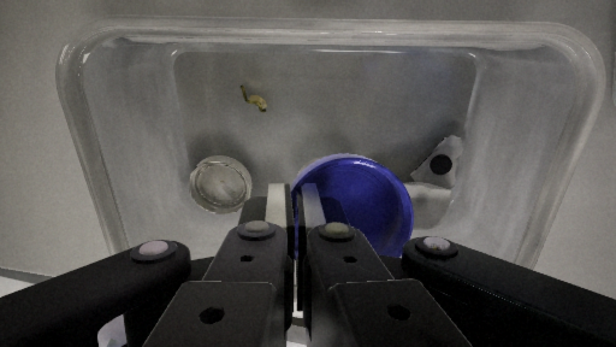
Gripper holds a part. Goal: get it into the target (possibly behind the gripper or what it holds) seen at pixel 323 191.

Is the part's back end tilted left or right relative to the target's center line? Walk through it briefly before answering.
Leading end at (342, 211)
10 mm back along its center line: (348, 221)
If it were straight, that would be at (345, 230)
The difference has a component of 3.8 px right
At about 3.24 px/mm, that's 3.8 / 3.24 = 1.2 mm
Its back end leans asin(1.2 / 10) = 7° that way, so its leading end points left
Final answer: Right

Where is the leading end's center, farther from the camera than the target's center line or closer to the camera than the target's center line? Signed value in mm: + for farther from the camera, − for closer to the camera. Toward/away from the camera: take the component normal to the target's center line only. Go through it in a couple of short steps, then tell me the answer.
Leading end at (342, 211), target at (323, 191)
Gap along the axis ≈ 10.5 mm
Pushed straight in, it lands at (341, 195)
Its miss has a component of 4.8 px farther from the camera
Scale that way ≈ 2.37 px/mm
Offset = 4.8 / 2.37 = 2.0 mm
Final answer: 2.0

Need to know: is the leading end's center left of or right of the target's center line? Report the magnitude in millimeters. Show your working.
Leading end at (342, 211), target at (323, 191)
Gap along the axis ≈ 10.5 mm
Pushed straight in, it lands at (341, 195)
Its miss has a component of 16.7 px right
Scale that way ≈ 2.78 px/mm
Offset = 16.7 / 2.78 = 6.0 mm
Final answer: Right, 6.0 mm

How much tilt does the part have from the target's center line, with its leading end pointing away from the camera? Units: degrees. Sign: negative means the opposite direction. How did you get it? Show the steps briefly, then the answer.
Leading end at (342, 211)
10 mm back along its center line: (348, 221)
If it were straight, that would be at (345, 230)
The difference has a component of 7.5 px closer to the camera
At about 2.61 px/mm, that's 7.5 / 2.61 = 2.9 mm
Its back end leans asin(2.9 / 10) = 17° that way, so its leading end points farther from the camera
Final answer: 17
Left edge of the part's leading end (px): (283, 218)
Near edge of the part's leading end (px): (336, 153)
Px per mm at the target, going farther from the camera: 2.4
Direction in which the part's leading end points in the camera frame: [-0.07, -0.19, 0.98]
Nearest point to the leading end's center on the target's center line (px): (324, 208)
